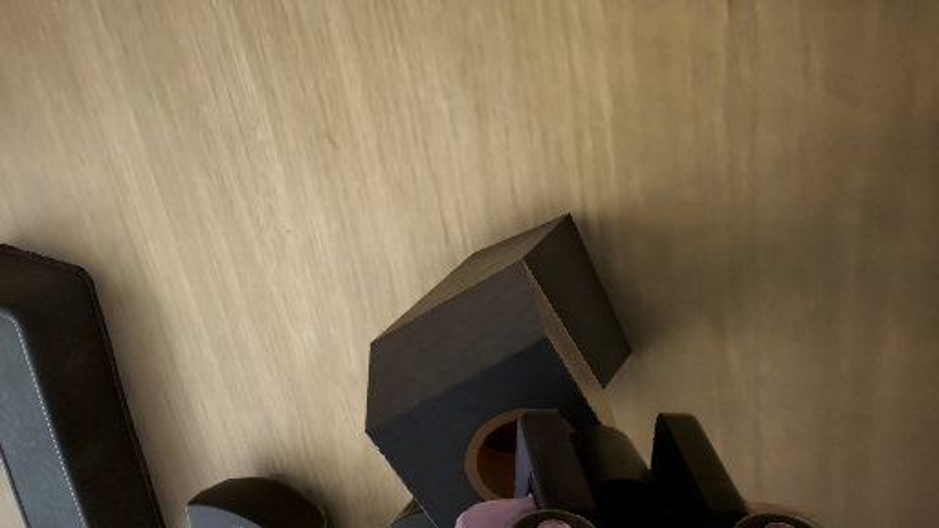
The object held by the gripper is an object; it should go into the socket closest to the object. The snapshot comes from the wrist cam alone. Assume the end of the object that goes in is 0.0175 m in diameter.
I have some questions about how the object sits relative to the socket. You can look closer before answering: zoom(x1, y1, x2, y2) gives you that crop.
zoom(430, 168, 790, 528)
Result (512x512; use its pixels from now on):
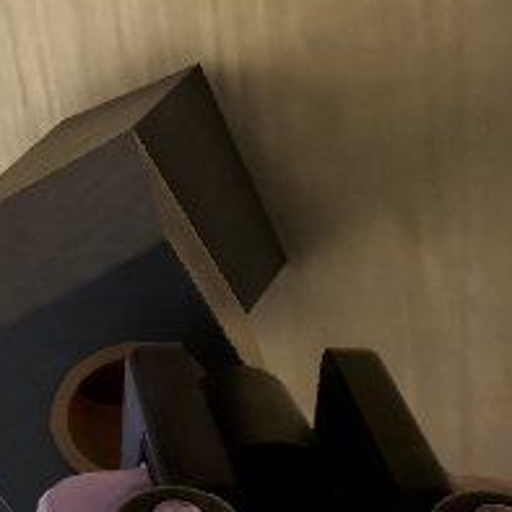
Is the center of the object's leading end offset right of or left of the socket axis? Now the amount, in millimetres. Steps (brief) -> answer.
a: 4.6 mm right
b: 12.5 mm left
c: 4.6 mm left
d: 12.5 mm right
Leading end at (236, 420), socket at (135, 416)
Gap along the axis ≈ 7.8 mm
Pushed straight in, it lands at (225, 386)
Its miss has a component of 94.5 px right
Scale that way ≈ 7.58 px/mm
Offset = 94.5 / 7.58 = 12.5 mm
Answer: d
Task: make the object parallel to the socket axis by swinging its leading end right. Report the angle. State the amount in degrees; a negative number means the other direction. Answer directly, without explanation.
0
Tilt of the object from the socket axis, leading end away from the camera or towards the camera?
Away
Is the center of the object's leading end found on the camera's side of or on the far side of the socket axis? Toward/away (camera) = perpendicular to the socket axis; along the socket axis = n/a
Camera's side
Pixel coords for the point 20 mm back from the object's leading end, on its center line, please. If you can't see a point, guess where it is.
(264, 504)
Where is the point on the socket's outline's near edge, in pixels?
(119, 358)
